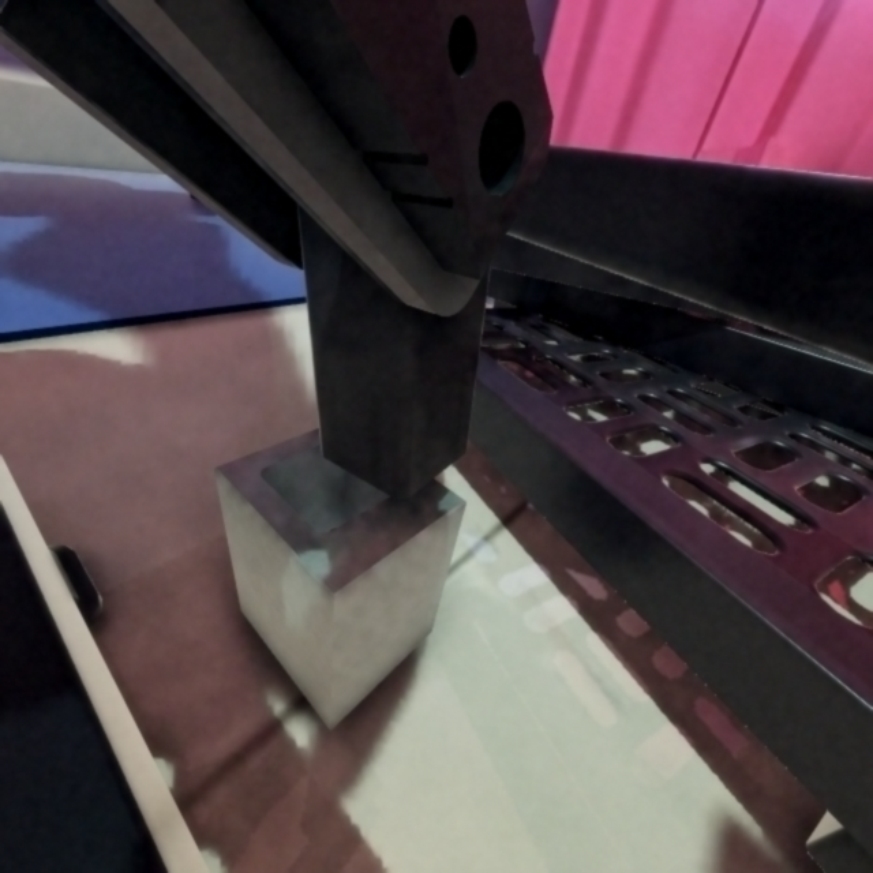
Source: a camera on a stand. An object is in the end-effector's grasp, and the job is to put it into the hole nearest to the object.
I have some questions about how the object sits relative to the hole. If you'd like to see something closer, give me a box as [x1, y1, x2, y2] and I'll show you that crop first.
[190, 290, 650, 750]
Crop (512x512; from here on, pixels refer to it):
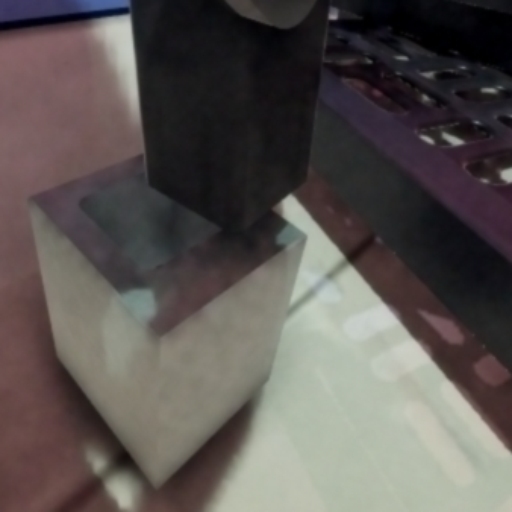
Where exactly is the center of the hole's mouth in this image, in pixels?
(161, 208)
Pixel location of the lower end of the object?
(229, 180)
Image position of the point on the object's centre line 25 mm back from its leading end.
(232, 40)
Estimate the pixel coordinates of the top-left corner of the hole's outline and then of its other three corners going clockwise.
(73, 201), (172, 160), (246, 215), (146, 274)
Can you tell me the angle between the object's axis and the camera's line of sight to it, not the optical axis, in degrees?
55°
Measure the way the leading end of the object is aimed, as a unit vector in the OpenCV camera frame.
[-0.07, 0.84, 0.53]
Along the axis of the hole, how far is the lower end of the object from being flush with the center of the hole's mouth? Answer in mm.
8.9 mm
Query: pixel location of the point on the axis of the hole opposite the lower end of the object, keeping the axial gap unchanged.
(162, 169)
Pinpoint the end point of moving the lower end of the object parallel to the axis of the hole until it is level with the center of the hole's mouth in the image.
(224, 218)
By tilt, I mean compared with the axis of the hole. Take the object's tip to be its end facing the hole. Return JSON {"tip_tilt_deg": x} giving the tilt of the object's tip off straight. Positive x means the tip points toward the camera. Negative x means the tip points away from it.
{"tip_tilt_deg": 3}
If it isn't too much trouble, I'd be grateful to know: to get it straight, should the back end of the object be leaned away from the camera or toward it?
Toward
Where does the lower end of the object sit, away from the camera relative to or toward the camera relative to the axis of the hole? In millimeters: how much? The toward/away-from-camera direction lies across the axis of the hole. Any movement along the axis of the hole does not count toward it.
Toward, 1.7 mm
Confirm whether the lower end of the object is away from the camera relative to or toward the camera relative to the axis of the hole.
Toward
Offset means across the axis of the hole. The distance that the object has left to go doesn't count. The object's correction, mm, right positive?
-11.7 mm
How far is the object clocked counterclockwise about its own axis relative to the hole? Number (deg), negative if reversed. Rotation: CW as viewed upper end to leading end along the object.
5
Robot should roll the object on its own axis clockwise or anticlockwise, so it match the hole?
clockwise
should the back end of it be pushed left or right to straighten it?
right
